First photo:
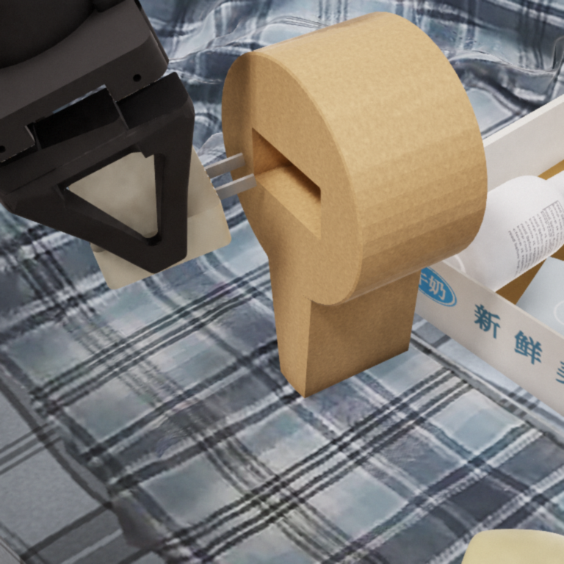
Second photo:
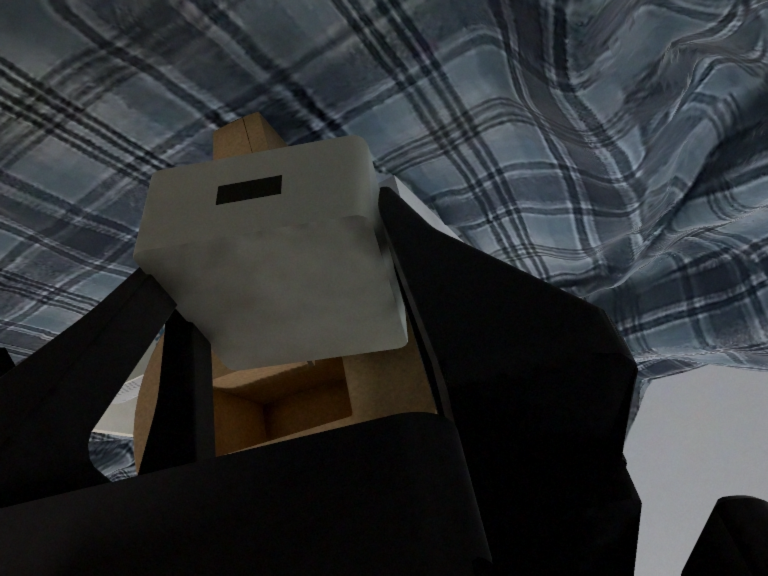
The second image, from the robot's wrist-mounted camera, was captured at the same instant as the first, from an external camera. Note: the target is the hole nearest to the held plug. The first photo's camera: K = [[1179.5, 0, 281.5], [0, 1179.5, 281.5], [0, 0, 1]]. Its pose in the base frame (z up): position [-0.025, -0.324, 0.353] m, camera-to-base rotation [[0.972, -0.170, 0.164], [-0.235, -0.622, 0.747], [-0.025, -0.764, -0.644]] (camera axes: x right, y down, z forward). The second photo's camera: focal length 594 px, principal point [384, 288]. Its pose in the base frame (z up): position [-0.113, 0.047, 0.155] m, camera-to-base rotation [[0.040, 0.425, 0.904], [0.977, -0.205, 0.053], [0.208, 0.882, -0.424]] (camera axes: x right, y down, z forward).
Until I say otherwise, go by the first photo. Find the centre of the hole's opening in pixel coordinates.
[285, 182]
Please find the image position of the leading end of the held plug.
[249, 169]
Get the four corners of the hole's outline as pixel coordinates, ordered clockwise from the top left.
[251, 126], [320, 188], [320, 241], [254, 177]
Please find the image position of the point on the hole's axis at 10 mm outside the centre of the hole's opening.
[262, 191]
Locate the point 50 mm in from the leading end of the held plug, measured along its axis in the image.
[125, 217]
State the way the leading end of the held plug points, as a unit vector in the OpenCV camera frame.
[0.92, -0.37, 0.11]
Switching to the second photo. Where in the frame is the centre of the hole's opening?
[271, 399]
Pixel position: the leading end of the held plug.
[334, 354]
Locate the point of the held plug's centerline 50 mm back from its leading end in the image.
[275, 241]
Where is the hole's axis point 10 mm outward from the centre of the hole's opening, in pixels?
[252, 392]
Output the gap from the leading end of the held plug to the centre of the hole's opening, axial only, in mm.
3 mm
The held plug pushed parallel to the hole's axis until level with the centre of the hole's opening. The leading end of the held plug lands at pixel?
[338, 356]
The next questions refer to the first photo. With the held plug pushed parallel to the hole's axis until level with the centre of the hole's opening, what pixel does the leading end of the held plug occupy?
[255, 167]
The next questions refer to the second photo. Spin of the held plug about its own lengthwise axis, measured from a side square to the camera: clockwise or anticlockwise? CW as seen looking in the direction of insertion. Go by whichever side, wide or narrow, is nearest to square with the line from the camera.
clockwise
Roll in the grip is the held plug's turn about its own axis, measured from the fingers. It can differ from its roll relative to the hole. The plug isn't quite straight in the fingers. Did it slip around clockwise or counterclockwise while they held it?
It slipped around clockwise, 6.6 degrees.
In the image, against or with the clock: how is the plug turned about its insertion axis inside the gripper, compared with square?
with the clock
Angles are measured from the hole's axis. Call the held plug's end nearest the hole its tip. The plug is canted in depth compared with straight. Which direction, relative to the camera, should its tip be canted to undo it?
Toward the camera
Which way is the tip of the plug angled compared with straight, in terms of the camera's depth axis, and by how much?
Away from the camera, 2.5°
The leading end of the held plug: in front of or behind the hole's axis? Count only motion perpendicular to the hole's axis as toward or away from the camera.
in front
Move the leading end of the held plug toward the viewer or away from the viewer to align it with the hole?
away
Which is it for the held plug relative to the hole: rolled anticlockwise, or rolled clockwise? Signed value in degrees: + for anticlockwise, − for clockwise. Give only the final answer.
-5.7
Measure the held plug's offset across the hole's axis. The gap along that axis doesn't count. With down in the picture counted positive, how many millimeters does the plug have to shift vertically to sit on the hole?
19 mm
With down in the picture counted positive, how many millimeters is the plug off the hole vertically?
-19 mm
